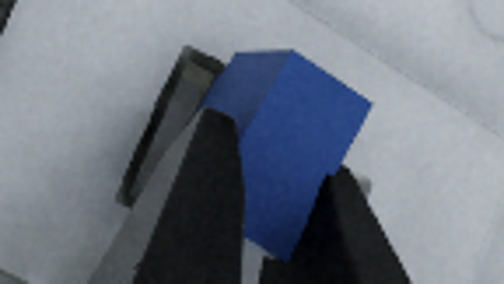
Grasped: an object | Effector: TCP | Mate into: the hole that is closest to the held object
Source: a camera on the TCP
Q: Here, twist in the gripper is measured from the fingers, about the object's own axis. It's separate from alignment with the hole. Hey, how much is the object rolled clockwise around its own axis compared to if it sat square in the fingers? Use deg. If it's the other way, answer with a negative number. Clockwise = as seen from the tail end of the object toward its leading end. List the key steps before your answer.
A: Across its leading end, its midline runs from [177, 199] to [239, 90]
Square in the fingers, that would run from [185, 203] to [231, 86]
So it's rolled about 8° clockwise
So: +8
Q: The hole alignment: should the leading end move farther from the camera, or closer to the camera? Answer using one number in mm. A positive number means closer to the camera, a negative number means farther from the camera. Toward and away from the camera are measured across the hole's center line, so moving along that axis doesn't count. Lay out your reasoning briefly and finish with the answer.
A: Leading end at [208, 144], hole at [192, 144]
Gap along the axis ≈ 3.6 mm
Pushed straight in, it lands at [194, 142]
Its miss has a component of 1.2 px farther from the camera
Scale that way ≈ 6.44 px/mm
Offset = 1.2 / 6.44 = 0.2 mm
So: +0.2
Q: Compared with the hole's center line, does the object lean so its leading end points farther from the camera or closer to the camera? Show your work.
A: If it were straight, the object would be seen about 32° from end-on
It's seen about 21° from end-on
Its tail end leans 32 - 21 = 11° closer to the camera, so its leading end points farther from the camera
So: Farther
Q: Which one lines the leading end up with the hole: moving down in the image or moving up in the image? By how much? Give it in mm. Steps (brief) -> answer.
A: Leading end at [208, 144], hole at [192, 144]
Gap along the axis ≈ 3.6 mm
Pushed straight in, it lands at [194, 142]
Its miss has a component of 2.0 px up in the image
Scale that way ≈ 7.55 px/mm
Offset = 2.0 / 7.55 = 0.3 mm
So: Down, 0.3 mm
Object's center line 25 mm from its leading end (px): [285, 155]
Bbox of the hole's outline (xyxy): [130, 60, 246, 219]
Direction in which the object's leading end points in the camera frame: [-0.32, -0.03, 0.95]
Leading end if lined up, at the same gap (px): [206, 146]
